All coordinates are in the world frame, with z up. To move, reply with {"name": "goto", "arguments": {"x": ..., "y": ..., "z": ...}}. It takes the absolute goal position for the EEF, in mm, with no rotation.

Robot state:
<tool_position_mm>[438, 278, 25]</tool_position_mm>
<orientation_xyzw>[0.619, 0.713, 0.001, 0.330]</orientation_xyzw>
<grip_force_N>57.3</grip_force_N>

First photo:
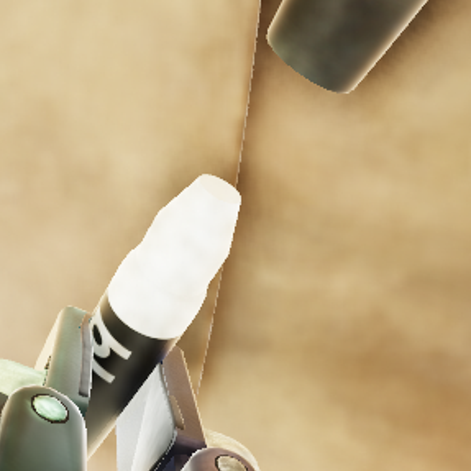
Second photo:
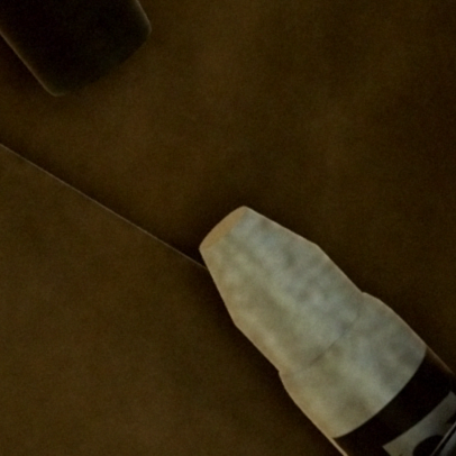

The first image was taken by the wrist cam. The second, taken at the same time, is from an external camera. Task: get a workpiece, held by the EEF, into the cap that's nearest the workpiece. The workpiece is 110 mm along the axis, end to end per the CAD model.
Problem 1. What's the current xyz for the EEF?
[438, 278, 25]
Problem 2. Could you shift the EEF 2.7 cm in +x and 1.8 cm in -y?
{"name": "goto", "arguments": {"x": 465, "y": 260, "z": 25}}
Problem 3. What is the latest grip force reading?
57.3 N
